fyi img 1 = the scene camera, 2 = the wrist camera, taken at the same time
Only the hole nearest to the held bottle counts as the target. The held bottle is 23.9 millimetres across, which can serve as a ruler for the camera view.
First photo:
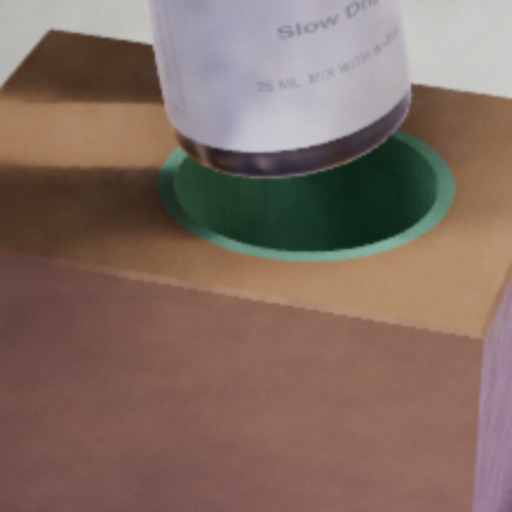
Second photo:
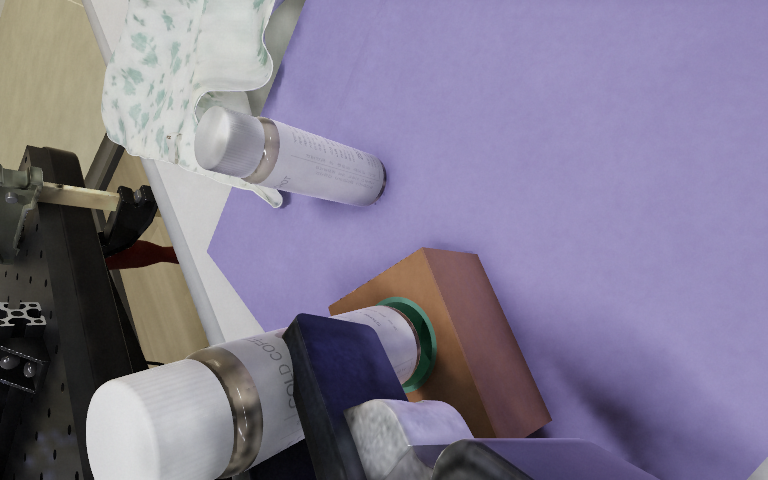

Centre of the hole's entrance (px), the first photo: (306, 183)
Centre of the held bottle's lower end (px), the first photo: (293, 122)
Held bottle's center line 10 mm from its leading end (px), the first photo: (278, 31)
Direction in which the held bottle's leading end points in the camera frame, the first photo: [0.14, 0.80, 0.59]
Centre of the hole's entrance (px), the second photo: (396, 344)
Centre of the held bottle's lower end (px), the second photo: (387, 344)
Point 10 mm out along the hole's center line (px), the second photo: (376, 347)
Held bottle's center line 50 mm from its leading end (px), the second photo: (256, 395)
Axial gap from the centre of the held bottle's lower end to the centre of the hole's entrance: 8.4 mm
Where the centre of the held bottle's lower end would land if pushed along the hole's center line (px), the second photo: (404, 341)
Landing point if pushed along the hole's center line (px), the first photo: (292, 198)
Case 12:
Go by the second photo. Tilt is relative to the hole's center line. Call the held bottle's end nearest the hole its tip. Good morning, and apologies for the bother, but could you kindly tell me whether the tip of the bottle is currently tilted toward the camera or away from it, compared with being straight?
Away
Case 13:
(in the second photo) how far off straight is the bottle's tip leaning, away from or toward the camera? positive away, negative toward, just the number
+5°
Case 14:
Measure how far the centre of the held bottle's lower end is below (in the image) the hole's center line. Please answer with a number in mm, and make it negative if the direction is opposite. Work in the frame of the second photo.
-0.4
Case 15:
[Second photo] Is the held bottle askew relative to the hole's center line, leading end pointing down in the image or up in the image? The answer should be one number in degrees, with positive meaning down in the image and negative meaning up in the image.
-7
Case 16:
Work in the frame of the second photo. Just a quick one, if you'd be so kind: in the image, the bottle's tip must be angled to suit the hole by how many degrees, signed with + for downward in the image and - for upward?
+7°
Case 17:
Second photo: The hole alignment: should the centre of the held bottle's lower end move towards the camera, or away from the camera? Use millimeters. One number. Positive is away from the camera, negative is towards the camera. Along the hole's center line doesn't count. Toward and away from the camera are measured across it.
3.3
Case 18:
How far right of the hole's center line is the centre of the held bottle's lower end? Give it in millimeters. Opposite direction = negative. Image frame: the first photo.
-1.4
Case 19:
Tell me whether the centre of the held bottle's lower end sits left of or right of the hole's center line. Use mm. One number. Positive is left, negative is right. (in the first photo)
1.4
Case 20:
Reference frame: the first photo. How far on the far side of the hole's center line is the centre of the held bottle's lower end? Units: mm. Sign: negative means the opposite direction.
-3.0
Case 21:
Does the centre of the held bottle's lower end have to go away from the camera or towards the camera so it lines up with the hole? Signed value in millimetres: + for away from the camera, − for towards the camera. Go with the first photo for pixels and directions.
3.0
